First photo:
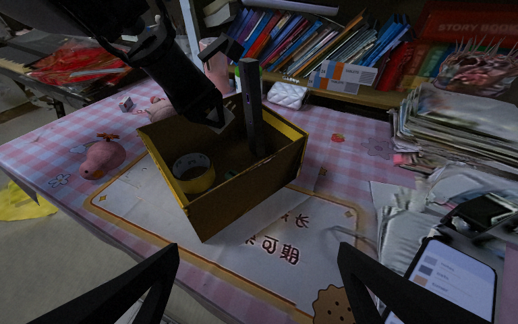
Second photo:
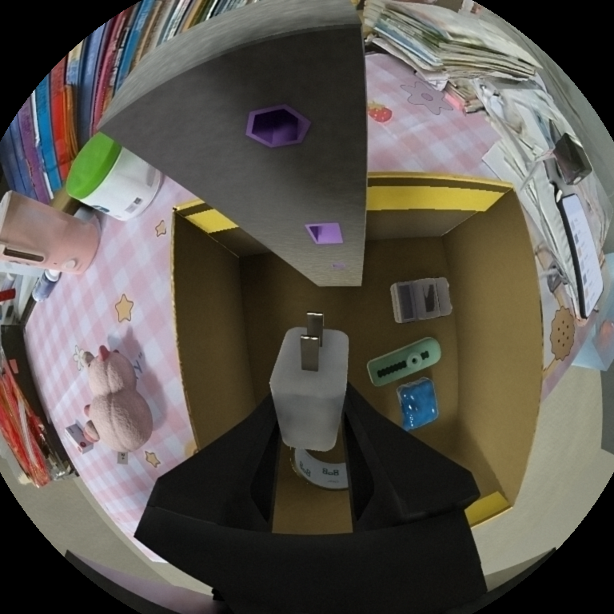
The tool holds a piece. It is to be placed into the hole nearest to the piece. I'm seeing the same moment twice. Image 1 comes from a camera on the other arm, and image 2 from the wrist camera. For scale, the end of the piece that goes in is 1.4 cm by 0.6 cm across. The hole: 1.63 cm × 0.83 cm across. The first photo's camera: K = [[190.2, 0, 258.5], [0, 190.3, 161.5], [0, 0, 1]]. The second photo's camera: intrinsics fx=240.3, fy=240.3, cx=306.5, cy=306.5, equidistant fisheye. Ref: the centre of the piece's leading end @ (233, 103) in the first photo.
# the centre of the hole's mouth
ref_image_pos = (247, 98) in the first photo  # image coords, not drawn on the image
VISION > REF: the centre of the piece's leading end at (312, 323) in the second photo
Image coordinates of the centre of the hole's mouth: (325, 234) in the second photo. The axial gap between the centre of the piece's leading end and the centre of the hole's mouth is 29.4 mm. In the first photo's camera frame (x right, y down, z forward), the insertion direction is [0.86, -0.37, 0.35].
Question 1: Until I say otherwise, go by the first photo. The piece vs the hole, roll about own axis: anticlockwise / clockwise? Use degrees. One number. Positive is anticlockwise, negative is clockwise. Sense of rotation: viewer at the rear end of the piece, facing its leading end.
-3
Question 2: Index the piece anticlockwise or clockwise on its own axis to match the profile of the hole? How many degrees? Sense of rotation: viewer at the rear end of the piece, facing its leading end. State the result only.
Anticlockwise, 3°
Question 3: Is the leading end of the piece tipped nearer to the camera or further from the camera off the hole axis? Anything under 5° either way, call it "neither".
Nearer
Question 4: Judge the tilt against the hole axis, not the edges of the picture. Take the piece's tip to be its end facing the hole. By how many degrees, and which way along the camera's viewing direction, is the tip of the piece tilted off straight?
22° toward the camera
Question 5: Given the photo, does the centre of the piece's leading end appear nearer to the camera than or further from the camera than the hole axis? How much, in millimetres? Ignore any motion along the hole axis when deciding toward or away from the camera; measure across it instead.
Further, 5.0 mm
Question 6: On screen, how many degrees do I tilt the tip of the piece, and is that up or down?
30°, down
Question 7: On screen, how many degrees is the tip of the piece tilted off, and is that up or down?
30°, up
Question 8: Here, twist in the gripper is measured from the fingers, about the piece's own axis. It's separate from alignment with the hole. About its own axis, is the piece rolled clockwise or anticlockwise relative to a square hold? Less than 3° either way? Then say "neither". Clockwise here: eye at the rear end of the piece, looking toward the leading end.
Anticlockwise
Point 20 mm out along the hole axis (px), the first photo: (238, 101)
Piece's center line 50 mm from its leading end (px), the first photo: (216, 122)
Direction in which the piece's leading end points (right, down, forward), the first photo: [0.69, -0.70, -0.16]
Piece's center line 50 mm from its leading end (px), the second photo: (312, 405)
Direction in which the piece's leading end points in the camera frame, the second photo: [-0.01, -0.82, -0.57]
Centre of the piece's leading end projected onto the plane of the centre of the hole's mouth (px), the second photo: (313, 237)
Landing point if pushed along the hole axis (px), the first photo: (246, 99)
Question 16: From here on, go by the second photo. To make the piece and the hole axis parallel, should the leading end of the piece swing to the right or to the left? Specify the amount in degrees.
0°
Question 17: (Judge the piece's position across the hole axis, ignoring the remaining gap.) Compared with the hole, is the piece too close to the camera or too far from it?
Too far
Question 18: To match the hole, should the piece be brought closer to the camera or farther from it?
Closer
